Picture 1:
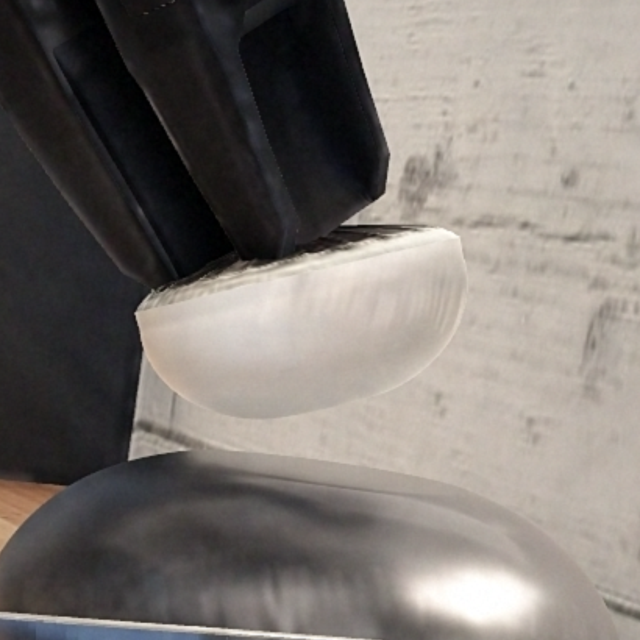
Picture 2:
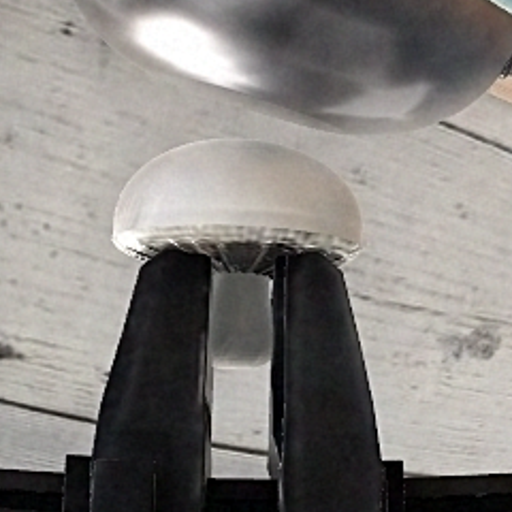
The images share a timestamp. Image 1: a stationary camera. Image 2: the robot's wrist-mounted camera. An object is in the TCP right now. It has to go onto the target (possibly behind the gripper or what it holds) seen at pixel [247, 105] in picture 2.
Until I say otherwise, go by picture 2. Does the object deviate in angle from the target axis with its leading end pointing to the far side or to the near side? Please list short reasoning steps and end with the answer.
If it were straight, the object would be seen about 89° from end-on
It's seen about 74° from end-on
Its rear end leans 89 - 74 = 15° to the near side, so its leading end points to the far side
=> Far side
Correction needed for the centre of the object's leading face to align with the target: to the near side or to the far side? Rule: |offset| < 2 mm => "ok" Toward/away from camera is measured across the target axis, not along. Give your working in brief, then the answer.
Picture 2: leading end at [244, 150], target at [247, 105]
Picture 1: leading end at [325, 407], target at [327, 469]
Let g be the gap along the axis, d the offset away from picture 2's camera, and s the offset to the right in picture 2
s ≈ 1.9 mm
In picture 2 it looks 8.2 mm out along the axis: 1.0 g + 0.06 d = 8.2
In picture 1 it looks -1.5 mm across the axis (right is positive): 0.76 d - 0.65 s = -1.5
Solving: g = 8.2 mm, d = -0.3 mm
=> ok
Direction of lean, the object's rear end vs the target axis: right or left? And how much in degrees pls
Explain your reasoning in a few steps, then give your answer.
Leading end at [244, 150]
30 mm back along its center line: [234, 312]
If it were straight, that would be at [197, 303]
The difference has a component of 36.6 px right
At about 5.45 px/mm, that's 36.6 / 5.45 = 6.7 mm
Its rear end leans asin(6.7 / 30) = 13° that way, so its leading end points left
=> 13° right
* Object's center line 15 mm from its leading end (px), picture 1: [301, 298]
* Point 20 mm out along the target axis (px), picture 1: [348, 322]
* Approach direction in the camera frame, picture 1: [-0.14, 0.99, 0.06]
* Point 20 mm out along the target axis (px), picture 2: [216, 208]
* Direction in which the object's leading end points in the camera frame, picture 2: [0.05, -0.98, 0.19]
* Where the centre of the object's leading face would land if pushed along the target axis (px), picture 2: [257, 108]
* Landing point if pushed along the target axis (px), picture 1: [317, 467]
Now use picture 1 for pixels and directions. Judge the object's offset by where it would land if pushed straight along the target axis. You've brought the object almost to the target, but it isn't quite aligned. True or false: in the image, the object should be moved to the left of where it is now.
False
